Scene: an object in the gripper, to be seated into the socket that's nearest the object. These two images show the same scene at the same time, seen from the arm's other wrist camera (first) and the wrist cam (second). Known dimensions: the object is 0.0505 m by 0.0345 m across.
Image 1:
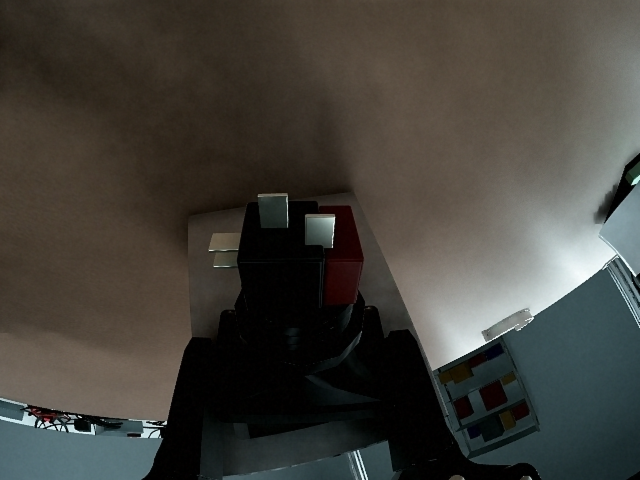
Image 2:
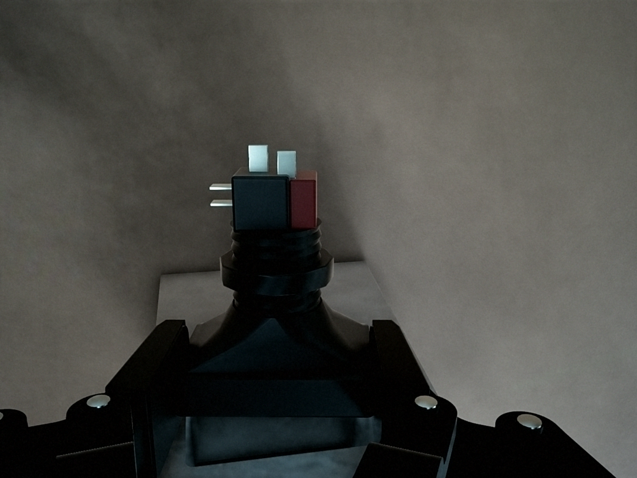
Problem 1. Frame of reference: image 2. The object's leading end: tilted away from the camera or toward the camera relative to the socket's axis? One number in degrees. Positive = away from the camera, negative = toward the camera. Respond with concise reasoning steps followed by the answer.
If it were straight, the object would be seen about 50° from end-on
It's seen about 61° from end-on
Its tail end leans 61 - 50 = 11° away from the camera, so its leading end points toward the camera
=> -11
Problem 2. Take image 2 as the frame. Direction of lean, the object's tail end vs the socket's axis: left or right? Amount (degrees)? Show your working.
Leading end at (279, 384)
50 mm back along its center line: (275, 204)
If it were straight, that would be at (278, 216)
The difference has a component of 2.5 px left
At about 4.11 px/mm, that's 2.5 / 4.11 = 0.6 mm
Its tail end leans asin(0.6 / 50) = 1° that way, so its leading end points right
=> 1 deg left
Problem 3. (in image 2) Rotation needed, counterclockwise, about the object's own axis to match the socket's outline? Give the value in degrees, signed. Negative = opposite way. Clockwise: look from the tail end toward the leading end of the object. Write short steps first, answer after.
Across its leading end, its midline runs from (187, 383) to (371, 384)
Matched to the socket, that would run from (184, 392) to (368, 375)
So it's rolled about 11° clockwise
=> +11
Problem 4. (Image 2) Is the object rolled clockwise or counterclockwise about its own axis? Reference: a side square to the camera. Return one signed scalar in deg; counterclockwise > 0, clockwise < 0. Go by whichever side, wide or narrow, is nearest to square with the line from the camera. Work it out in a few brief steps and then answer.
Across its leading end, its midline runs from (187, 383) to (371, 384)
Square to the camera, that would run from (185, 387) to (370, 380)
So it's rolled about 5° clockwise
=> -5
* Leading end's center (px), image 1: (301, 371)
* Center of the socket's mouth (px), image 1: (301, 376)
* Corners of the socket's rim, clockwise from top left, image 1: (219, 342), (357, 315), (388, 404), (236, 440)
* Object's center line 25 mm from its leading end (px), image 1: (300, 331)
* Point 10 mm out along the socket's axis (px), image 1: (302, 369)
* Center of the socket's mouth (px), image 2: (279, 407)
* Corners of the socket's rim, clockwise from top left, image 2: (186, 376), (354, 359), (386, 443), (185, 467)
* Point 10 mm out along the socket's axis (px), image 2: (279, 379)
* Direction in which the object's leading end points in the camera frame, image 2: [0.00, 0.96, 0.26]
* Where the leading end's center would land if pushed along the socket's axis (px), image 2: (279, 408)
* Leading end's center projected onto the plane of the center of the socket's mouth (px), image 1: (301, 377)
